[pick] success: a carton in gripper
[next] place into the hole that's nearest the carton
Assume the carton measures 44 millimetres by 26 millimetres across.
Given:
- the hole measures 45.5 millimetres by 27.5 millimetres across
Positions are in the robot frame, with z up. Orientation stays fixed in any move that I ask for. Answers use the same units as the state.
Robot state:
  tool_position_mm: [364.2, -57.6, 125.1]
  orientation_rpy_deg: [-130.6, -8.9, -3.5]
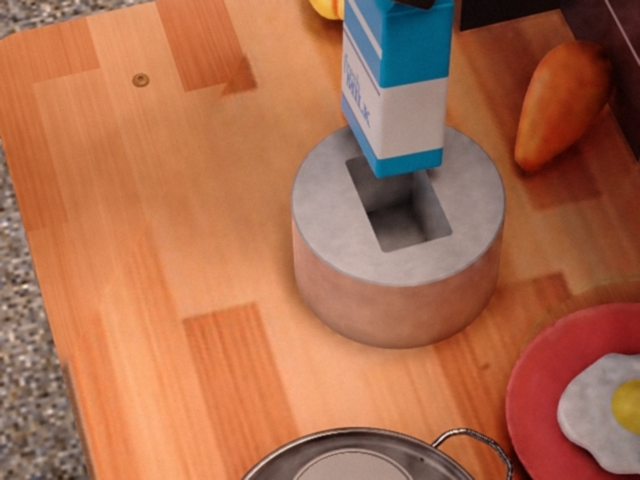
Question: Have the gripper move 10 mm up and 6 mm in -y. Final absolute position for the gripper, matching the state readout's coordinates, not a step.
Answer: [364.2, -63.6, 135.1]

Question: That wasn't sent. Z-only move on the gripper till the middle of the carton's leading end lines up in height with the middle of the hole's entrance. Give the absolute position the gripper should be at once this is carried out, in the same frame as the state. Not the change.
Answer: [364.2, -57.6, 119.2]

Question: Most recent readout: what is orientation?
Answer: [-130.6, -8.9, -3.5]
